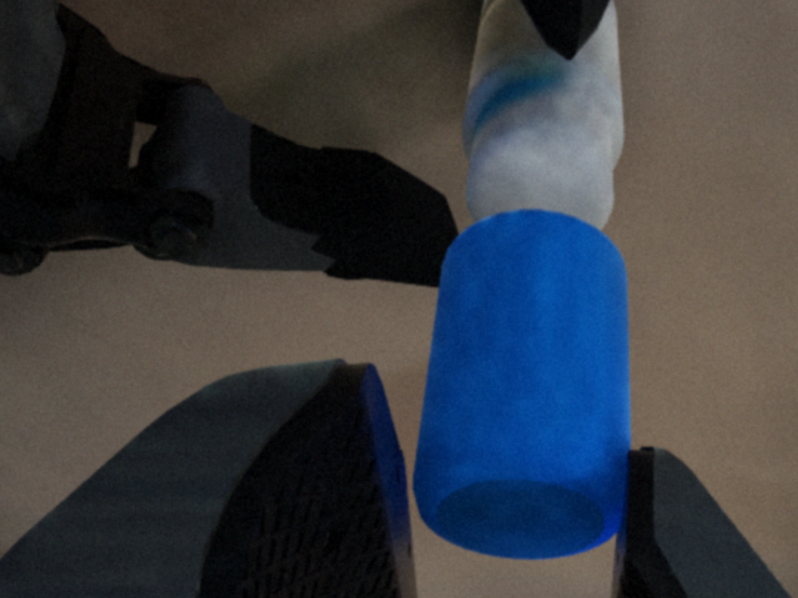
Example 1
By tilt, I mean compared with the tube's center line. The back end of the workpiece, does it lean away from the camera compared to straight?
Yes

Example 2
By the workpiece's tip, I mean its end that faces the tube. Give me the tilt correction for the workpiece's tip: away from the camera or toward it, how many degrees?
Away from the camera, 6°
